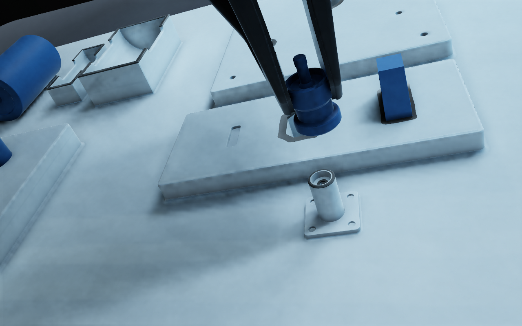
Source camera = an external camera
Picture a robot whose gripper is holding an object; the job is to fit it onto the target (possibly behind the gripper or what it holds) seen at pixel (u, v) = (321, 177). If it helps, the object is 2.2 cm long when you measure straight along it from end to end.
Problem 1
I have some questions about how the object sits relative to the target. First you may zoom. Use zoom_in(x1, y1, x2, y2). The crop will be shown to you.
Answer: zoom_in(230, 0, 450, 220)
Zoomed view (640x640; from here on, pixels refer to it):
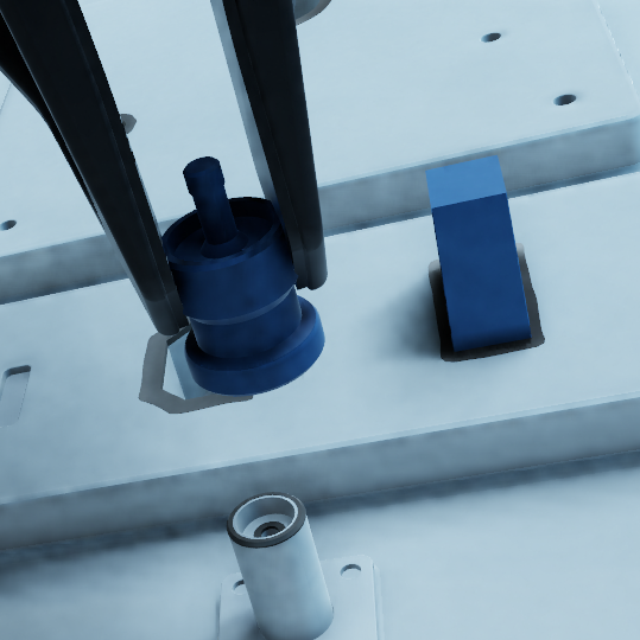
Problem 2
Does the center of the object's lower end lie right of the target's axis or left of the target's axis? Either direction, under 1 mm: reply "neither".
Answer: right
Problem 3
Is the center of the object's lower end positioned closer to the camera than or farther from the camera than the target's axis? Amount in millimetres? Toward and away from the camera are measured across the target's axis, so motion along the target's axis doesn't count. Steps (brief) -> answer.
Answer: Leading end at (257, 356), target at (265, 516)
Gap along the axis ≈ 16.4 mm
Pushed straight on, it lands at (293, 481)
Its miss has a component of 26.6 px farther from the camera
Scale that way ≈ 5.97 px/mm
Offset = 26.6 / 5.97 = 4.5 mm
Answer: farther, 4.5 mm
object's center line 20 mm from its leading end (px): (204, 180)
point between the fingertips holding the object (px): (245, 286)
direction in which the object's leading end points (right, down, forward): [0.31, 0.75, 0.58]
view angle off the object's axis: 57°
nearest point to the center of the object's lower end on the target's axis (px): (227, 391)
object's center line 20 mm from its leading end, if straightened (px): (207, 178)
